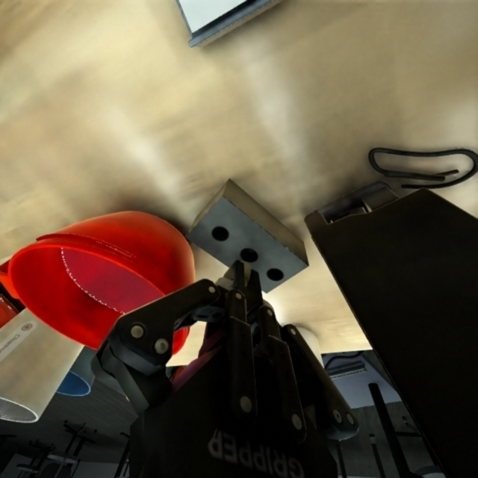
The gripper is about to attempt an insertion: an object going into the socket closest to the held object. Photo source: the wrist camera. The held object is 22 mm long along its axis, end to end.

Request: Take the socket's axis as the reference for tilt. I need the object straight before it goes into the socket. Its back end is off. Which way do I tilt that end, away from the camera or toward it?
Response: Toward the camera.
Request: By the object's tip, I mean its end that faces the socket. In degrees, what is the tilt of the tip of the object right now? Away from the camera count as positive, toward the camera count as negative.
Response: -8.1°
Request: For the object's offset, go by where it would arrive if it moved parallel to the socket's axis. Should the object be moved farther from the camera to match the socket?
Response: No
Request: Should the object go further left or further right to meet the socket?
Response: right
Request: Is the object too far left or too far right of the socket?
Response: left
